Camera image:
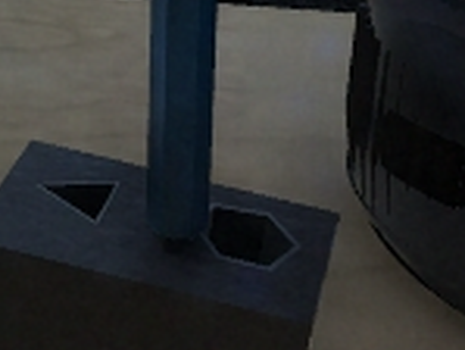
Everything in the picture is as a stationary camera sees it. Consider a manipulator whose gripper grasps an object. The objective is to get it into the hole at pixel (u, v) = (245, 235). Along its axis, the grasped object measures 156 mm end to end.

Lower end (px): (176, 229)
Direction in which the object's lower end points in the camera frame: [-0.04, 0.97, 0.25]
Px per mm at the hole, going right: 8.8
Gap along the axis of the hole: 1.0 mm
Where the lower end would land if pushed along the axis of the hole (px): (175, 236)

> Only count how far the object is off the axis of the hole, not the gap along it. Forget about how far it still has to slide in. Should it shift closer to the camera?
No

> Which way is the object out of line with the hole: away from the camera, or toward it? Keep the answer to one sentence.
It is out of line toward the camera.

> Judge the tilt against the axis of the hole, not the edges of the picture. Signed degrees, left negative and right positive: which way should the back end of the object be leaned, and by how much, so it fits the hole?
+7°

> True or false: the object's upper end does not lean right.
true

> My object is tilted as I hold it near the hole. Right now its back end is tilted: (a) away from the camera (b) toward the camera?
a

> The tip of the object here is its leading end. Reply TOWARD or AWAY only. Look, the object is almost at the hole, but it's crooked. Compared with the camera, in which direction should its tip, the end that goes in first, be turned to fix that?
AWAY
